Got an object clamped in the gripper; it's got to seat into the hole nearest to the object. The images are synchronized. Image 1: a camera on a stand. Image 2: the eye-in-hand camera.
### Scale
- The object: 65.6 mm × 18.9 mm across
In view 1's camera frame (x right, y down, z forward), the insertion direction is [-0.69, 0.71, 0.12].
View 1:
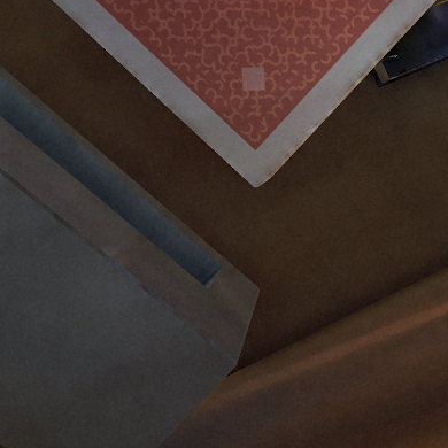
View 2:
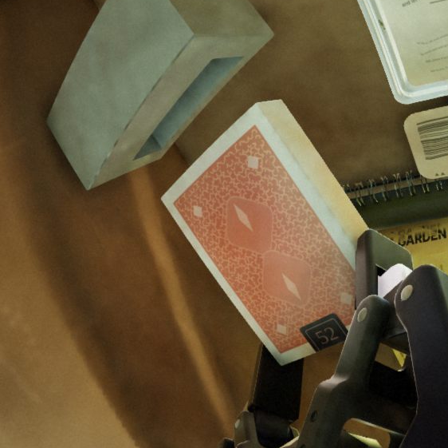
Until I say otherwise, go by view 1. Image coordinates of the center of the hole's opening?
(98, 178)

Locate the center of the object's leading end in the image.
(145, 76)

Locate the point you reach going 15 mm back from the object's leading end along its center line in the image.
(192, 22)

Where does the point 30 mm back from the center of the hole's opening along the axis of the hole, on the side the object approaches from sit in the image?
(186, 78)

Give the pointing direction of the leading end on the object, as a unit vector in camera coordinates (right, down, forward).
[-0.70, 0.70, 0.15]

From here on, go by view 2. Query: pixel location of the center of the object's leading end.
(214, 150)

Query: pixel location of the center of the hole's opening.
(182, 110)

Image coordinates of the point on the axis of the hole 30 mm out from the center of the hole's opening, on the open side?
(220, 165)

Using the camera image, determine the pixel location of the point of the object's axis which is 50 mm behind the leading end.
(283, 251)

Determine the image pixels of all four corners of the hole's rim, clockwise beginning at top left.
(212, 58), (244, 56), (161, 149), (131, 161)

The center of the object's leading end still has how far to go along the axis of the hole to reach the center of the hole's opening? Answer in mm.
24.7 mm

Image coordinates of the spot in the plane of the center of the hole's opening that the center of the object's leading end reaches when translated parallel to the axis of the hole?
(182, 104)

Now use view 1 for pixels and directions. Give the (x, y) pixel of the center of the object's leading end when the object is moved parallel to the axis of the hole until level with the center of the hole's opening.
(71, 162)

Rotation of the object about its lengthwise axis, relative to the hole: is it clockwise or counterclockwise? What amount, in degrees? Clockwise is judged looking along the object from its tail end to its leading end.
clockwise, 3 degrees

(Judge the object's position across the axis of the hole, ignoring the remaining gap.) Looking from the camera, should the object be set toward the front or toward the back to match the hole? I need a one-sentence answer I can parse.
It should be set toward the back.

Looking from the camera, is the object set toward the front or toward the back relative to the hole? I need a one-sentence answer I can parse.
It is set toward the front.

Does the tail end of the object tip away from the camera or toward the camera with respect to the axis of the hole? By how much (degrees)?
toward, 2 degrees

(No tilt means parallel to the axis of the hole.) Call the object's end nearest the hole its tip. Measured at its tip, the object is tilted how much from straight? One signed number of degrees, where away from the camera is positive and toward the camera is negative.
+2°

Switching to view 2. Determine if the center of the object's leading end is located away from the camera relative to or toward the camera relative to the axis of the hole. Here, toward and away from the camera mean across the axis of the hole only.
toward

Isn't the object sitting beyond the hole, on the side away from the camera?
No

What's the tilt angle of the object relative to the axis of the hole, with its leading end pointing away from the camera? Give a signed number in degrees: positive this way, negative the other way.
1

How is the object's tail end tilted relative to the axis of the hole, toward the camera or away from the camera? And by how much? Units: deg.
toward, 1 degree
